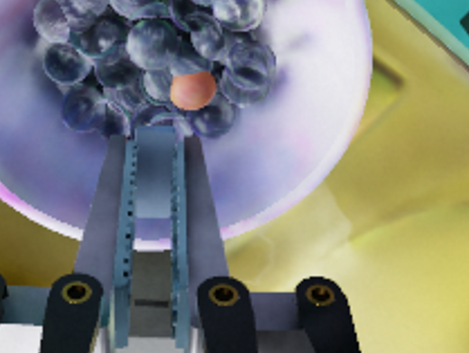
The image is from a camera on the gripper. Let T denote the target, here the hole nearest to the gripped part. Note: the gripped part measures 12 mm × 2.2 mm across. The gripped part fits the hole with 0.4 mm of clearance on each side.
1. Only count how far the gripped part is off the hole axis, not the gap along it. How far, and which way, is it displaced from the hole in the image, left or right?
3 mm left

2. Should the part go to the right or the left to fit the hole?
It should go to the right.

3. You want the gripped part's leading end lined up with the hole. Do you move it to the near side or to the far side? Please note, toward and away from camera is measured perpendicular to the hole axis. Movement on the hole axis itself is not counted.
Near side

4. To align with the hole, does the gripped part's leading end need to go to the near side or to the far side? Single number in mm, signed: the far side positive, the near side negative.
-4

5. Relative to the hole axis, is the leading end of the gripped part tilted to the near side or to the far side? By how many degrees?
1 deg to the near side

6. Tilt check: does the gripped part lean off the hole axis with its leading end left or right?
Right

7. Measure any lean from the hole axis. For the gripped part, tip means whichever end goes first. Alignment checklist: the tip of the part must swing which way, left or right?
left
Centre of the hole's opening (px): (151, 303)
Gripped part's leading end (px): (153, 216)
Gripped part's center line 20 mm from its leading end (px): (154, 167)
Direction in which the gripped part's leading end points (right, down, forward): [-0.06, 0.78, 0.62]
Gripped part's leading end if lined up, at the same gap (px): (160, 225)
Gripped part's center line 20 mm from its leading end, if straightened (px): (158, 168)
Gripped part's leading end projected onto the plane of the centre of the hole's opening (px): (145, 294)
